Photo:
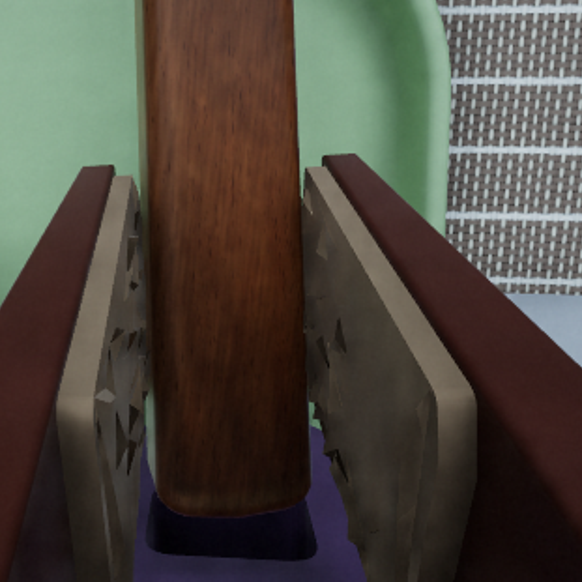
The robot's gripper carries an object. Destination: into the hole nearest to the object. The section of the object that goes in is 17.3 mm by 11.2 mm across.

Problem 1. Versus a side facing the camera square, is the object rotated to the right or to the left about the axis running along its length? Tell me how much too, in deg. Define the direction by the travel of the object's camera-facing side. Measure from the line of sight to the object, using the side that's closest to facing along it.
10° right
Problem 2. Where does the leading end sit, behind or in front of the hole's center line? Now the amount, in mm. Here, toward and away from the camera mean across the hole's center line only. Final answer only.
15.7 mm in front
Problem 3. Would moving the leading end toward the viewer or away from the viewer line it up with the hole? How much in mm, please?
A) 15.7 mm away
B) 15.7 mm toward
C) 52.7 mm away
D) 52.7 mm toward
A
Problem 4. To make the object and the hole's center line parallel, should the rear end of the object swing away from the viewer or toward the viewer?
Toward
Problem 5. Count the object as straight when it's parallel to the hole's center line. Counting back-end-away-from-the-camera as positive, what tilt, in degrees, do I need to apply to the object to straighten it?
-2 degrees
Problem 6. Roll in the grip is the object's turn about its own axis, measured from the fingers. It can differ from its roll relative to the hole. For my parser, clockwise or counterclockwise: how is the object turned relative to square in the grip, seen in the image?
counterclockwise
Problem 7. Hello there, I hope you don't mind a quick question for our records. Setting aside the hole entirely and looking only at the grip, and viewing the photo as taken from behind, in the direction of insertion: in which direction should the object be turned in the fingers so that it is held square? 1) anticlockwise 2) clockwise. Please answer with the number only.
2
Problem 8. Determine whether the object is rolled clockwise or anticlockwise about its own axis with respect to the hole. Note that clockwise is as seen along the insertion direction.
Anticlockwise
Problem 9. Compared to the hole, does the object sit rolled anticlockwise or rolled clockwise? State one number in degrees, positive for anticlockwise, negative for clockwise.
13
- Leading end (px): [228, 501]
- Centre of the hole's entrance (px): [228, 519]
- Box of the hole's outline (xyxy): [137, 484, 319, 562]
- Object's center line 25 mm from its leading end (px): [221, 285]
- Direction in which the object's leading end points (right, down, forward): [0.05, 0.99, 0.14]
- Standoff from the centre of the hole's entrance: 12.2 mm
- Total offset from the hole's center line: 15.7 mm
